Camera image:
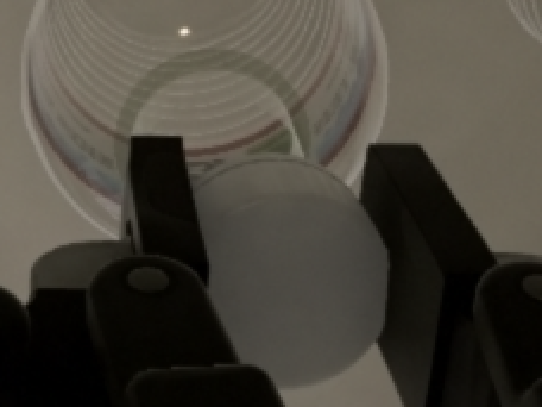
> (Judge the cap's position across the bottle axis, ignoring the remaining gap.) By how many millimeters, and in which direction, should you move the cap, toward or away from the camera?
9 mm toward the camera
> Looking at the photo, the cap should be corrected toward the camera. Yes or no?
Yes
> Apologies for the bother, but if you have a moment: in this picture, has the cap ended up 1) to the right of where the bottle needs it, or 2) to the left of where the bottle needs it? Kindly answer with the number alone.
1
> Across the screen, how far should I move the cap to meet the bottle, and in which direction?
4 mm to the left
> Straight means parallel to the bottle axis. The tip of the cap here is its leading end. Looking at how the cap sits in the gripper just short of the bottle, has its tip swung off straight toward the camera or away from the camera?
Its tip has swung 2.5° away from the camera.
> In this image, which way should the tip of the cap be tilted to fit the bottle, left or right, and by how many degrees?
Right, 4.1 degrees
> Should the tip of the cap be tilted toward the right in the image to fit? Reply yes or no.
yes
